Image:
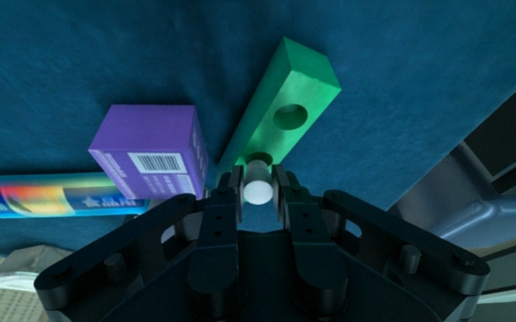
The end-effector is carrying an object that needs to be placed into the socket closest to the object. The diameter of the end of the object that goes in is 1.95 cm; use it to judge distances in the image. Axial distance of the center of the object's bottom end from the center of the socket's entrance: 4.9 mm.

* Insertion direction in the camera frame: [-0.05, -0.79, 0.61]
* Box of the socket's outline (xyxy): [244, 152, 273, 169]
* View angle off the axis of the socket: 53°
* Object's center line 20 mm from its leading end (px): (257, 184)
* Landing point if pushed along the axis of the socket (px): (257, 163)
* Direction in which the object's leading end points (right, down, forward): [-0.02, -0.51, 0.86]
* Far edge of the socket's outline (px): (259, 169)
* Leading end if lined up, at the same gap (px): (259, 166)
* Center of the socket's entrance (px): (259, 160)

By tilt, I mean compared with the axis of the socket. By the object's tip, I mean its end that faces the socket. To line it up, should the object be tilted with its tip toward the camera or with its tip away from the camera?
Tilt it 22° with its tip toward the camera.

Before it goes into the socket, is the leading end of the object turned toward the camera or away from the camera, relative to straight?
away

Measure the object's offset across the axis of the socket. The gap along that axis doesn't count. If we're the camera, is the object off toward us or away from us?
away from us

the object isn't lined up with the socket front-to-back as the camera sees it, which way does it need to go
forward, toward the camera
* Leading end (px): (257, 168)
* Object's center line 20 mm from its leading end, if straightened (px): (258, 191)
